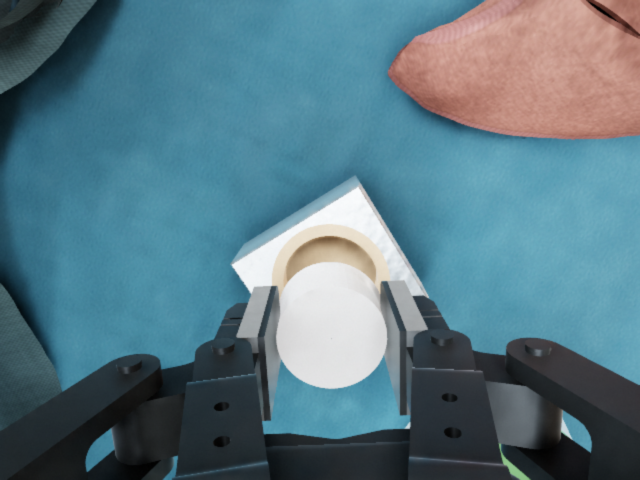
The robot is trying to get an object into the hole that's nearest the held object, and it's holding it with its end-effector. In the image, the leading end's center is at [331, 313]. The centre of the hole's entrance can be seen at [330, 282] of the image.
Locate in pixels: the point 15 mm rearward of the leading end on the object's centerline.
[331, 333]
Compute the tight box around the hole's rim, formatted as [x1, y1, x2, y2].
[283, 235, 378, 327]
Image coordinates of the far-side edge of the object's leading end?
[330, 362]
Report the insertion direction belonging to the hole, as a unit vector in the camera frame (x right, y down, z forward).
[0.03, -0.23, 0.97]
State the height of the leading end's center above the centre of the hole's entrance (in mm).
24 mm
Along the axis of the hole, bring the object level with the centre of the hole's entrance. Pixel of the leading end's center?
[331, 287]
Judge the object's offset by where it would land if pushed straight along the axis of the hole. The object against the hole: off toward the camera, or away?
away
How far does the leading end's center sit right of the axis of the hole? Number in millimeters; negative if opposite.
0
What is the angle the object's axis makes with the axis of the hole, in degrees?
1.0 deg
